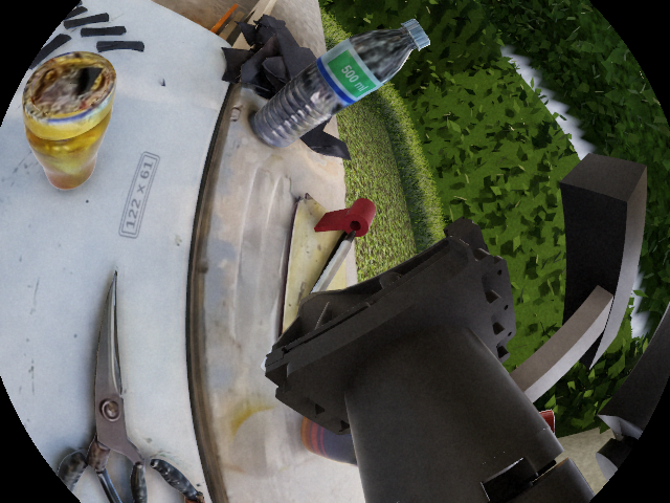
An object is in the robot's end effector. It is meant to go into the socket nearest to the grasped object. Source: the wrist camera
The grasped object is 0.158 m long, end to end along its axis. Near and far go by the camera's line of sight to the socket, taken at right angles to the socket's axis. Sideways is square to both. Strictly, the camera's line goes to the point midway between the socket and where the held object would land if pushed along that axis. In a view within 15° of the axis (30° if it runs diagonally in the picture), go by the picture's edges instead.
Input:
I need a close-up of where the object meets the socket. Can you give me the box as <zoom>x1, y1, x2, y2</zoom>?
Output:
<zoom>290, 170, 400, 280</zoom>
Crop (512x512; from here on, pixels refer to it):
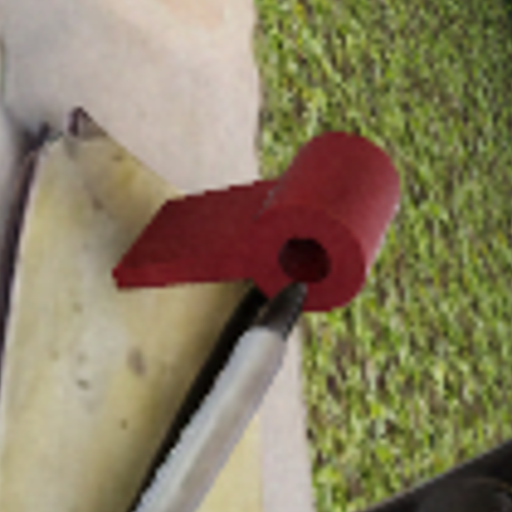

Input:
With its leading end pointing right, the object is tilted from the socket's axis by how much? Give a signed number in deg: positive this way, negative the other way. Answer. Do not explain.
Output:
2

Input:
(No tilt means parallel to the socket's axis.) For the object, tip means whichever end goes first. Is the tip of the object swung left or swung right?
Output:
It's swung right.

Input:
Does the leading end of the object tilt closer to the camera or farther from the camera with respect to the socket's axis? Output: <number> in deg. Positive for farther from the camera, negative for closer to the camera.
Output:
-2

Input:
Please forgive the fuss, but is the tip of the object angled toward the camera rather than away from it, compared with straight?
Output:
Yes

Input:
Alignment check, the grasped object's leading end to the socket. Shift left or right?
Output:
Left

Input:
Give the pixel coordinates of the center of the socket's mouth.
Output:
[303, 260]

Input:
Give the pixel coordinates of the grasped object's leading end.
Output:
[299, 286]

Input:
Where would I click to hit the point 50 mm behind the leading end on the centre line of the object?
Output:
[210, 432]

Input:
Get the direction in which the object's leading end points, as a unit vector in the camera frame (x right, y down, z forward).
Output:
[0.39, -0.60, 0.70]

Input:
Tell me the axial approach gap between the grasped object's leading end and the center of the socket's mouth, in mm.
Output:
9 mm

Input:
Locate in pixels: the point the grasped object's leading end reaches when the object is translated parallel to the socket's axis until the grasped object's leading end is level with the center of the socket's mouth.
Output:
[310, 265]

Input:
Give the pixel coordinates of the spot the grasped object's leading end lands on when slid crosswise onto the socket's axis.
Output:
[292, 281]

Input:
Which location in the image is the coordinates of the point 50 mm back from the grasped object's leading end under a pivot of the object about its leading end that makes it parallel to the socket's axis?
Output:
[223, 432]
